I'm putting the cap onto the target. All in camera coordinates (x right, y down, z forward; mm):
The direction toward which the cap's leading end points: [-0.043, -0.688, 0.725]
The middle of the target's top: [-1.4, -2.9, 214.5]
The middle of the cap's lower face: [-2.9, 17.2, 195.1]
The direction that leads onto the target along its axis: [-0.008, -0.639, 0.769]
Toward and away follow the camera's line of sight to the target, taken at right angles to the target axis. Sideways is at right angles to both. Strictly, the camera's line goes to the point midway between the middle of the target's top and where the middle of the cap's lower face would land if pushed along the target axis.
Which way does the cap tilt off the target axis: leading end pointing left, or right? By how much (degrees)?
left, 2°
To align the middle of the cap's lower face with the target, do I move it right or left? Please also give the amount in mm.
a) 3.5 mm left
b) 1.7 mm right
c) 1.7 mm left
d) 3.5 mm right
b
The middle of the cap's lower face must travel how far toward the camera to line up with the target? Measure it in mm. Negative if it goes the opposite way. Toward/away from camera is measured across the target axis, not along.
+3.1
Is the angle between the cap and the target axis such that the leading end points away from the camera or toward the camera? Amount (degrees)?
toward, 4°
